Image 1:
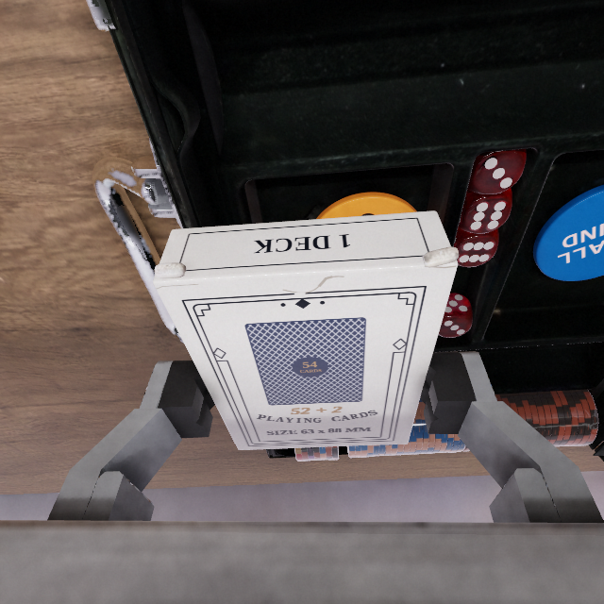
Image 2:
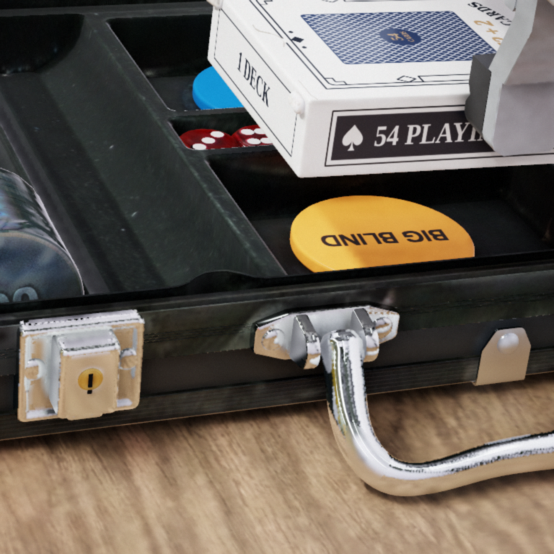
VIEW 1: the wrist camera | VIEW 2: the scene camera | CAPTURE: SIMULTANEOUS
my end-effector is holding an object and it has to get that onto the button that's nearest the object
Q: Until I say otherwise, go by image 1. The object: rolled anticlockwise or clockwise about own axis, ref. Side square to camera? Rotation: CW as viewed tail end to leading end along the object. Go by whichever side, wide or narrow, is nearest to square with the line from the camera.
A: anticlockwise
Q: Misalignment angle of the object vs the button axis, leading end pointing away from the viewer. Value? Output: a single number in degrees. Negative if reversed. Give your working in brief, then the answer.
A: If it were straight, the object would be seen about 51° from end-on
It's seen about 52° from end-on
Its tail end leans 52 - 51 = 1° away from the viewer, so its leading end points toward the viewer
Answer: -1
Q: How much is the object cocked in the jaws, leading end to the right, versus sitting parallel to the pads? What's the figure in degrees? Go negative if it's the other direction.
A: -1
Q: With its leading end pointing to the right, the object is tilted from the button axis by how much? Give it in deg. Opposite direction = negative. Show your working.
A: Leading end at (312, 334)
10 mm back along its center line: (313, 360)
If it were straight, that would be at (314, 359)
The difference has a component of 0.6 px to the left
At about 3.27 px/mm, that's 0.6 / 3.27 = 0.2 mm
Its tail end leans asin(0.2 / 10) = 1° that way, so its leading end points to the right
Answer: 1
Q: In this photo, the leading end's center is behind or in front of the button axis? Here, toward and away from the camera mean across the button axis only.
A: in front
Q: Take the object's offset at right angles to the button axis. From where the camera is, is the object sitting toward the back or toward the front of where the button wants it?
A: front
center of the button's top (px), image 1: (365, 249)
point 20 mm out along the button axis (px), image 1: (372, 282)
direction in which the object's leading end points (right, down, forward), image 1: [0.00, -0.74, 0.68]
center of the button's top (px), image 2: (383, 236)
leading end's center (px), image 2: (424, 108)
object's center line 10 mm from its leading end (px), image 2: (431, 70)
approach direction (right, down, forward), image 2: [-0.10, 0.87, 0.48]
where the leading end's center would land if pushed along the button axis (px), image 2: (399, 281)
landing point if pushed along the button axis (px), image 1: (309, 242)
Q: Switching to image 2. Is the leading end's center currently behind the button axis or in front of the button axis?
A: in front
